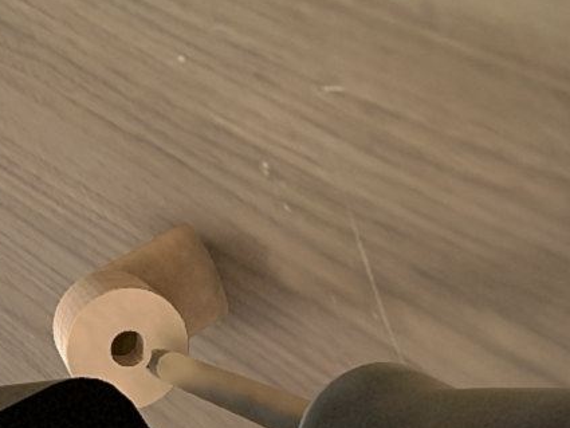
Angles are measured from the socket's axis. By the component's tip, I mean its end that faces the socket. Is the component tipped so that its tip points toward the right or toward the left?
Its tip points toward the left.

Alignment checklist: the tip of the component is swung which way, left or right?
left

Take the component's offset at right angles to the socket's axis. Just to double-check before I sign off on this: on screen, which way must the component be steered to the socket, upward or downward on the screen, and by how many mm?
Upward, 2.7 mm

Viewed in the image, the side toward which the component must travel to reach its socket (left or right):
Left

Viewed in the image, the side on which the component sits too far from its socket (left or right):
Right

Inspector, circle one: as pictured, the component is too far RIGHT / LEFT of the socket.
Right

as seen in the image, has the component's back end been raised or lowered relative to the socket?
it's been raised.

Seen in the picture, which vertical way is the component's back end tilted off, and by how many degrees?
Up, 4°
